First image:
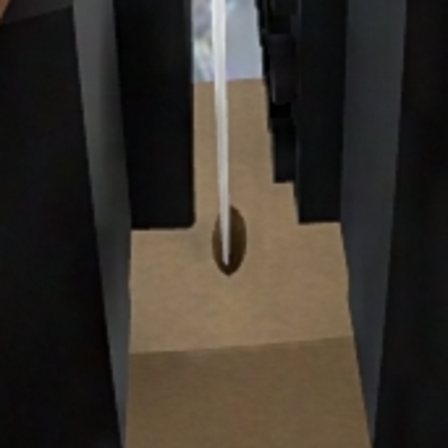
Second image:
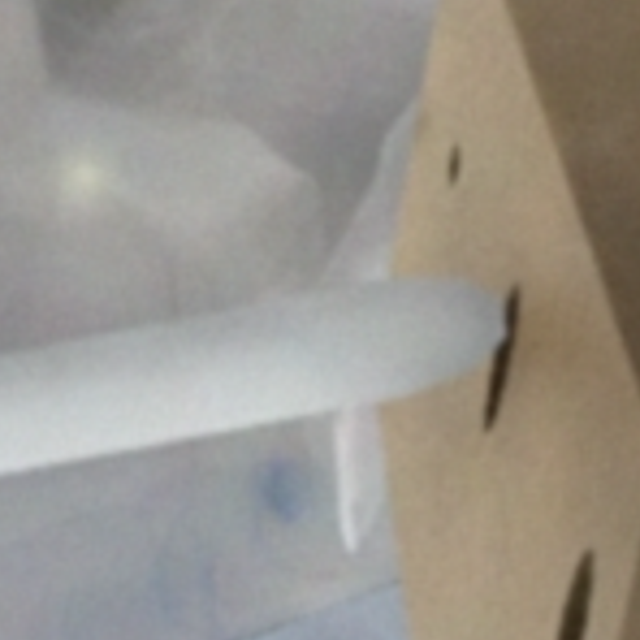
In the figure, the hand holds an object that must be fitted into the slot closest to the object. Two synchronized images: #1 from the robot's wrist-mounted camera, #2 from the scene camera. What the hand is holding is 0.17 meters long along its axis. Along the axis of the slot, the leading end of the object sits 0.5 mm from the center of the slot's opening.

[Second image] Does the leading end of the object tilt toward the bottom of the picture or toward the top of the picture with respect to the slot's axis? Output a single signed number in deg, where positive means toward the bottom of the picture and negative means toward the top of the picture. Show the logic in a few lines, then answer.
Leading end at (504, 316)
20 mm back along its center line: (113, 393)
If it were straight, that would be at (107, 294)
The difference has a component of 100.3 px toward the bottom of the picture
At about 20.72 px/mm, that's 100.3 / 20.72 = 4.8 mm
Its back end leans asin(4.8 / 20) = 14° that way, so its leading end points toward the top of the picture
So: -14
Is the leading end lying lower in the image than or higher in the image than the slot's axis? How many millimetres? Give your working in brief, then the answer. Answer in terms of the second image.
Leading end at (504, 316), slot at (501, 358)
Gap along the axis ≈ 0.5 mm
Pushed straight in, it lands at (512, 316)
Its miss has a component of 42.4 px toward the top of the picture
Scale that way ≈ 19.63 px/mm
Offset = 42.4 / 19.63 = 2.2 mm
So: higher, 2.2 mm
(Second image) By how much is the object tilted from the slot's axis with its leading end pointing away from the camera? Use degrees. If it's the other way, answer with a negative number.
-12
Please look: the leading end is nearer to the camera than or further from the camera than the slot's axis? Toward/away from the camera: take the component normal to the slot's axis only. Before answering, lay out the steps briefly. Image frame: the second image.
The second image: leading end at (504, 316), slot at (501, 358)
The first image: leading end at (225, 258), slot at (229, 239)
Let g be the gap along the axis, d the offset away from the second image's camera, and s the offset downward in the second image
s ≈ -2.2 mm
In the second image it looks 0.0 mm out along the axis: 0.98 g + 0.21 d = 0.0
In the first image it looks -0.4 mm across the axis (right is positive): 0.84 d - 0.55 s = -0.4
Solving: g = 0.4 mm, d = -1.9 mm
So: nearer
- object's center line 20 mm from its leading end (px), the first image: (220, 70)
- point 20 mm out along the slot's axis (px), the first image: (219, 89)
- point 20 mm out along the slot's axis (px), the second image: (109, 339)
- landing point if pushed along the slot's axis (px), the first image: (226, 261)
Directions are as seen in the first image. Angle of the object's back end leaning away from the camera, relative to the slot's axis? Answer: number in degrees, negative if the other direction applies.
18
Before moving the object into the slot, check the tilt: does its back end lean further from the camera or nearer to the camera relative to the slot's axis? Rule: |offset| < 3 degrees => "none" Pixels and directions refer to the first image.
further
